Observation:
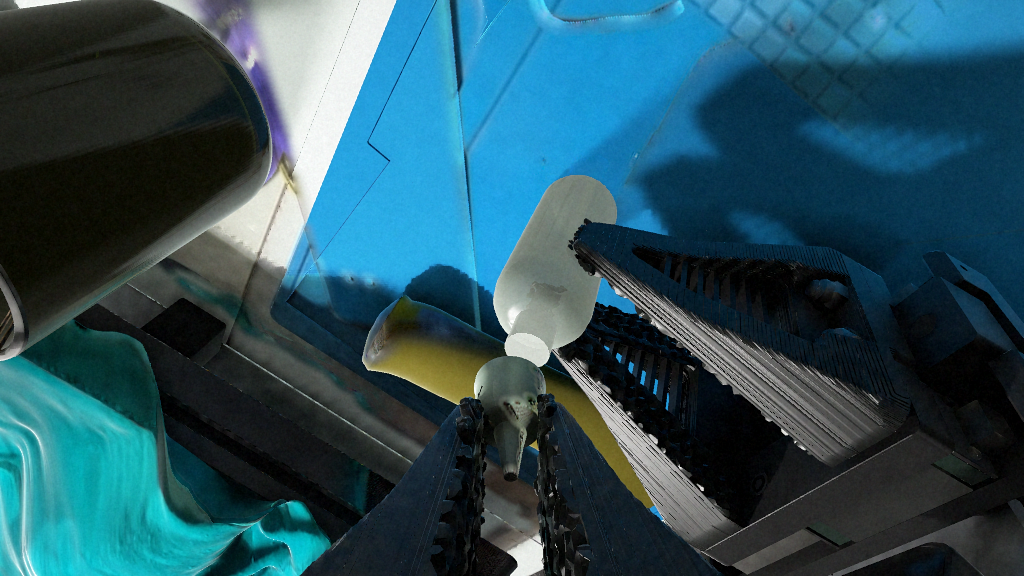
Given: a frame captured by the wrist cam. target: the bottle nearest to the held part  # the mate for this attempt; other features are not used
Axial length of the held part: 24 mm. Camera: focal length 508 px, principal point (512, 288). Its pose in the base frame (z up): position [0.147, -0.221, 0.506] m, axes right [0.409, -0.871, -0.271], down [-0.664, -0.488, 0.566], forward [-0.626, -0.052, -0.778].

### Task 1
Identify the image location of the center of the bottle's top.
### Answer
(526, 350)
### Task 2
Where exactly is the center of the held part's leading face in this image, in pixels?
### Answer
(510, 384)
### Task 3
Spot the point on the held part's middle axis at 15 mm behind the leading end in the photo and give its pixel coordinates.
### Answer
(510, 437)
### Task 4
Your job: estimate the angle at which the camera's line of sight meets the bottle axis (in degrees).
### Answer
45
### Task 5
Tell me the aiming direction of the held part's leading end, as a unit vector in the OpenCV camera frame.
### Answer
[0.00, -0.48, 0.88]
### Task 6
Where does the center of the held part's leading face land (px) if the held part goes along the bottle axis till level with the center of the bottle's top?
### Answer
(526, 340)
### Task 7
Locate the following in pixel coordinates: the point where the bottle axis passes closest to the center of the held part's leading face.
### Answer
(510, 395)
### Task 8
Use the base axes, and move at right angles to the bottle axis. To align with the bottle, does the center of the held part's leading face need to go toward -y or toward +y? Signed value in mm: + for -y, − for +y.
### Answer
1
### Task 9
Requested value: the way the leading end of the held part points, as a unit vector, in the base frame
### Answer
[-0.23, 0.19, -0.95]
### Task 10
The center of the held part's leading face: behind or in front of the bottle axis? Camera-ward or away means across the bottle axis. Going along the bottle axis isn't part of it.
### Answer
in front
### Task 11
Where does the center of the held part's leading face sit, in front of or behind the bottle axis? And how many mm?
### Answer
3 mm in front
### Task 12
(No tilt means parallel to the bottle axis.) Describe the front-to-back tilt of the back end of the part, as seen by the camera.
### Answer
Leaning toward the camera
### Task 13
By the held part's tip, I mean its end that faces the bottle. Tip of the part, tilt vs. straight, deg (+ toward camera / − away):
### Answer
-11°
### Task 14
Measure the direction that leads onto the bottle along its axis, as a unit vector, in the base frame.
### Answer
[0.00, 0.00, -1.00]
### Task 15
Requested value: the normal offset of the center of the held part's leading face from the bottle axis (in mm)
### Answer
3
